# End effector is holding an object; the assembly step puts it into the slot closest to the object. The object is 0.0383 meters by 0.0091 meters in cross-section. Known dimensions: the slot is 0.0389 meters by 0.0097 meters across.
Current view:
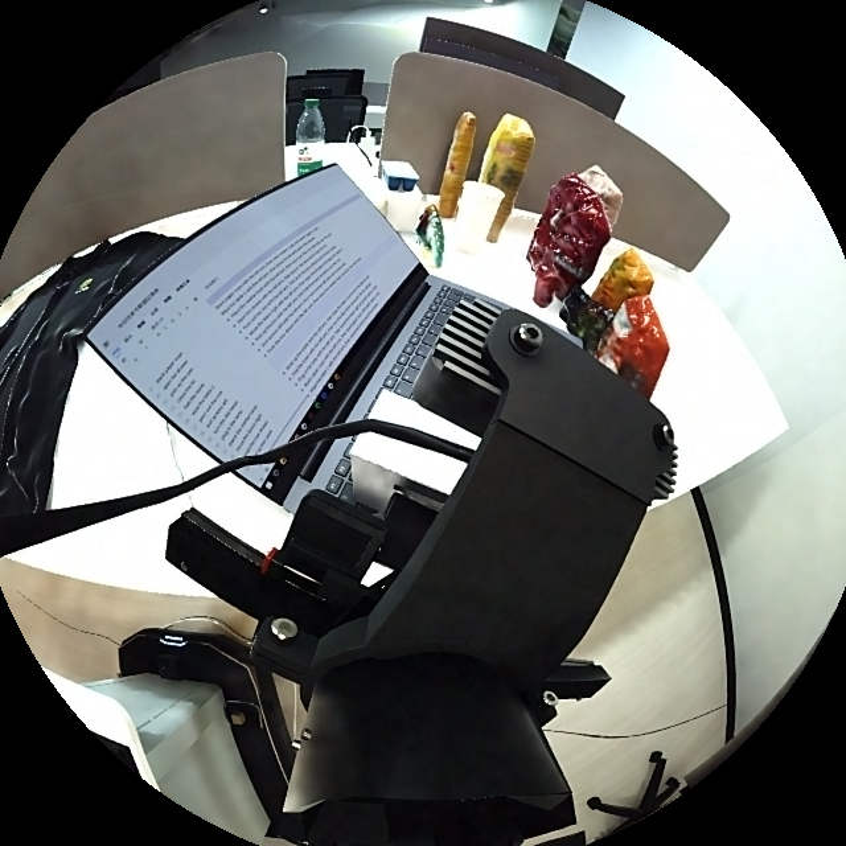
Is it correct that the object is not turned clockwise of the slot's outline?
No
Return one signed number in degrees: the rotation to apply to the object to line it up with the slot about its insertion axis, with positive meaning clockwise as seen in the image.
-9
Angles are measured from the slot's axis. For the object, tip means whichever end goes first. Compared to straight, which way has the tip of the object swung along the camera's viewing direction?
Away from the camera
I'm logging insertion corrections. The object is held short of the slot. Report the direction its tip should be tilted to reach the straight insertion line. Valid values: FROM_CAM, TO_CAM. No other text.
TO_CAM
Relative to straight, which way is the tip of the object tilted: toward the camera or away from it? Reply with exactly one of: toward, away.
away
